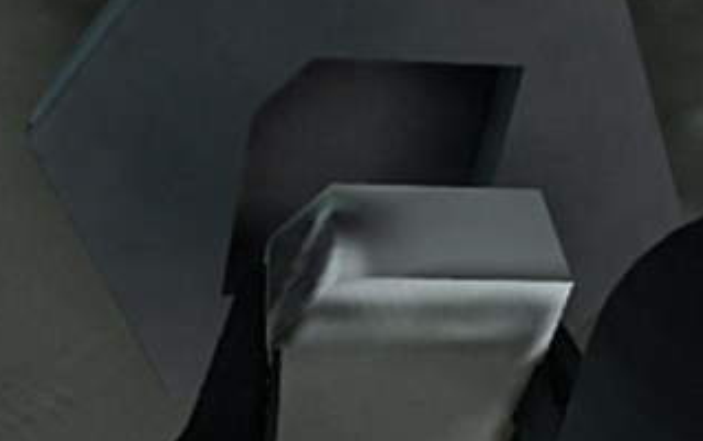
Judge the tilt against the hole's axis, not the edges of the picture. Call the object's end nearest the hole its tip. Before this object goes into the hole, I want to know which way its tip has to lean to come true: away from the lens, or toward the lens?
Away from the lens
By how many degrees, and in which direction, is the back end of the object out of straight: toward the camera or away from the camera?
3°, away from the camera
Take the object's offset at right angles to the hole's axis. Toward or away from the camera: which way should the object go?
Toward the camera
